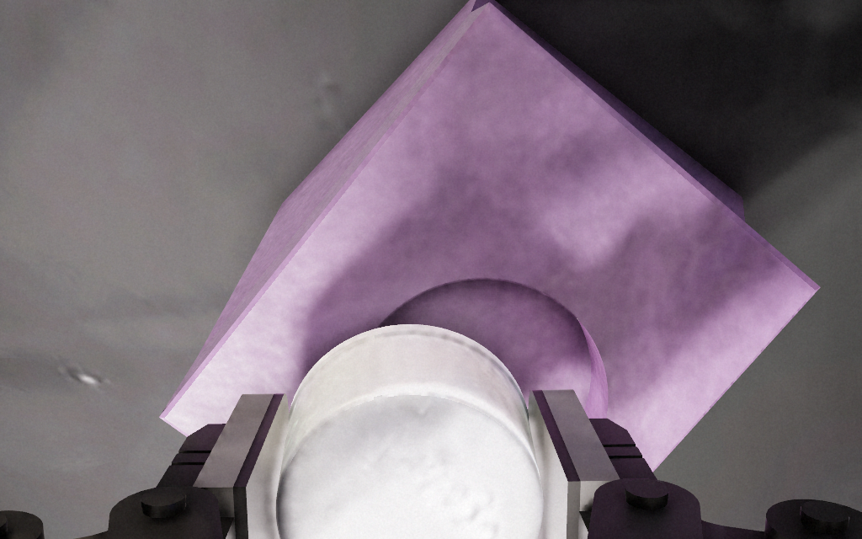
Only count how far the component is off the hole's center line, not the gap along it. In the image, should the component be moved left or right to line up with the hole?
Right
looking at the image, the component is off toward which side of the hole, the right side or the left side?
the left side
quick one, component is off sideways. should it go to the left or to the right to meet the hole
to the right
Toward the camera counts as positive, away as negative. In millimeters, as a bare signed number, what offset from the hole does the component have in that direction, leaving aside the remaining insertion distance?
-1.1
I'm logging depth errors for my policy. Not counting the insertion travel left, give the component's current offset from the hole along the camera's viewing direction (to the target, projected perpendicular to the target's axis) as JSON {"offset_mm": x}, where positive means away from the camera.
{"offset_mm": 1.1}
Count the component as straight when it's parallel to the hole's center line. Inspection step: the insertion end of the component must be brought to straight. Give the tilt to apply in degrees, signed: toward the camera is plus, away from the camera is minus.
-5°
